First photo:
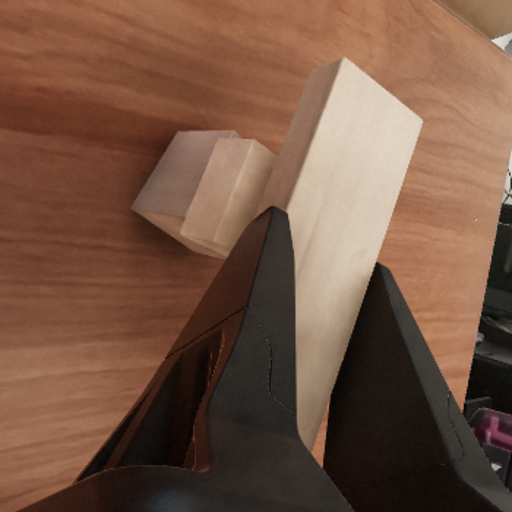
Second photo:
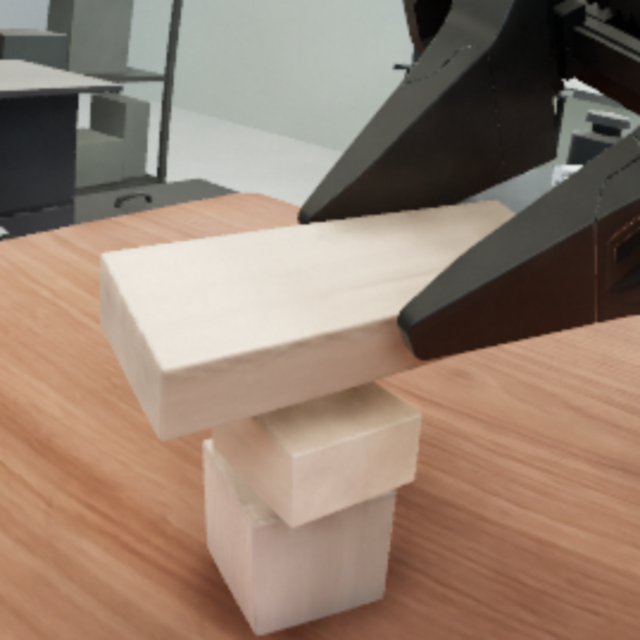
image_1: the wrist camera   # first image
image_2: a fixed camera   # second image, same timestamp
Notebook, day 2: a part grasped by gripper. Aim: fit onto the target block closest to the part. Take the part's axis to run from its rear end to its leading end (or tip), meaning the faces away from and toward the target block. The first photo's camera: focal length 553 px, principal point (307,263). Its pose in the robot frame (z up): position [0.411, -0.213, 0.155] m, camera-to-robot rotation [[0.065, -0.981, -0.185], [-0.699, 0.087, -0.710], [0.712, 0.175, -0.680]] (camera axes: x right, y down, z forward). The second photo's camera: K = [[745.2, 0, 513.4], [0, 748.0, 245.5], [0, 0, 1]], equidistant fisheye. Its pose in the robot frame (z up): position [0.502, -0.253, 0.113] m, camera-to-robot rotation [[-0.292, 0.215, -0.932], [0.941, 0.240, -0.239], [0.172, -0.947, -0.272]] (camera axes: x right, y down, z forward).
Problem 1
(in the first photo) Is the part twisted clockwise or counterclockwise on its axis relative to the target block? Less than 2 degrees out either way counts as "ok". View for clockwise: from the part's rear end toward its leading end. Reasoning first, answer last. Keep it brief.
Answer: Across its leading end, its midline runs from (230,428) to (350,101)
Matched to the target block, that would run from (232,429) to (349,99)
So it's rolled about 1° clockwise
=> ok

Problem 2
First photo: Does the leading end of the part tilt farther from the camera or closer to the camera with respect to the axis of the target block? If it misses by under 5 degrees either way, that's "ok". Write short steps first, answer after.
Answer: If it were straight, the part would be seen about 46° from end-on
It's seen about 33° from end-on
Its rear end leans 46 - 33 = 13° closer to the camera, so its leading end points farther from the camera
=> farther

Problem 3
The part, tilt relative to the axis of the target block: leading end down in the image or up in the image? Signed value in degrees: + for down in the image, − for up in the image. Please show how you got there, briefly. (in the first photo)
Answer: Leading end at (294,255)
10 mm back along its center line: (317,256)
If it were straight, that would be at (322,262)
The difference has a component of 4.4 px up in the image
At about 4.17 px/mm, that's 4.4 / 4.17 = 1.1 mm
Its rear end leans asin(1.1 / 10) = 6° that way, so its leading end points down in the image
=> 6

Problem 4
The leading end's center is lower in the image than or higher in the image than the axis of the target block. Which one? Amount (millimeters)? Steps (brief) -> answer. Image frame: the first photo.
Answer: Leading end at (294,255), target block at (272,212)
Gap along the axis ≈ 11.4 mm
Pushed straight on, it lands at (264,248)
Its miss has a component of 36.6 px down in the image
Scale that way ≈ 3.75 px/mm
Offset = 36.6 / 3.75 = 9.8 mm
=> lower, 9.8 mm
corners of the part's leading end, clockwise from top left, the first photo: (309,70), (387,128), (278,441), (176,414)
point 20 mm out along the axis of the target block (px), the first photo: (327,222)
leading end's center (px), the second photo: (355,326)
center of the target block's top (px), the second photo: (314,395)
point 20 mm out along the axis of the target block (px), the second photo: (323,293)
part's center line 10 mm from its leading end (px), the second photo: (366,281)
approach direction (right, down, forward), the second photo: [-0.17, 0.95, 0.27]
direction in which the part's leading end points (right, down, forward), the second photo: [-0.31, 0.84, 0.45]
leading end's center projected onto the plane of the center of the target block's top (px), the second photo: (350,380)

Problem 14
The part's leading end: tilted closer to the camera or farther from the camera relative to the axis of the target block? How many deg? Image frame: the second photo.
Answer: farther, 13 degrees

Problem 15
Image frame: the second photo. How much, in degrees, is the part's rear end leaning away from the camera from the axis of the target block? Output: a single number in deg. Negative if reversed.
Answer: -13
